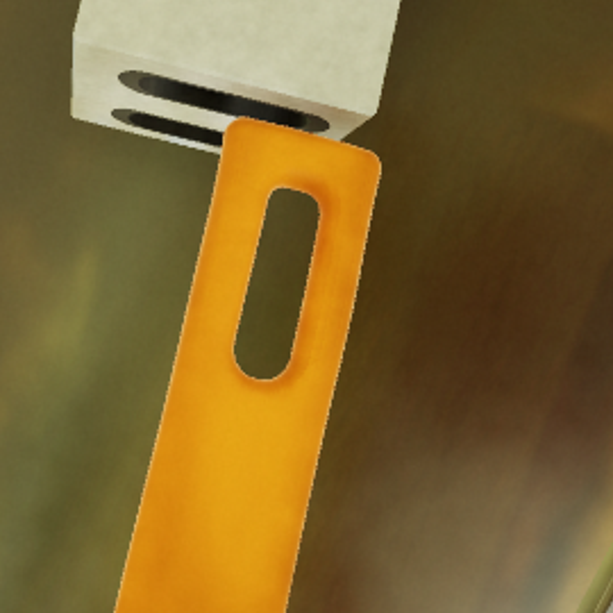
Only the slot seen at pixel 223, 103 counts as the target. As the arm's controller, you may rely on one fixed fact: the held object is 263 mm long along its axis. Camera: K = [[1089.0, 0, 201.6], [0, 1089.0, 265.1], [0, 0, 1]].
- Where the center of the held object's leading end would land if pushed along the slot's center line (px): (312, 107)

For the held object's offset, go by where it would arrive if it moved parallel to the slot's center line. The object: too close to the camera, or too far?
Too close

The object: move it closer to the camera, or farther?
Farther
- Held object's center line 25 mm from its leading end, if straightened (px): (266, 318)
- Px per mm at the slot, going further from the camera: 1.7

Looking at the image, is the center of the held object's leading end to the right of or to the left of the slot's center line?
Right

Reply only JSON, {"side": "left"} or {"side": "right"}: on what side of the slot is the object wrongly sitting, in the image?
{"side": "right"}

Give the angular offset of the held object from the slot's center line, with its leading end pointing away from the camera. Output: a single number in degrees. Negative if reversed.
8
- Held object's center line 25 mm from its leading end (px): (267, 315)
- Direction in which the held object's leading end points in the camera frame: [0.22, -0.95, 0.23]
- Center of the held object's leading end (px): (306, 134)
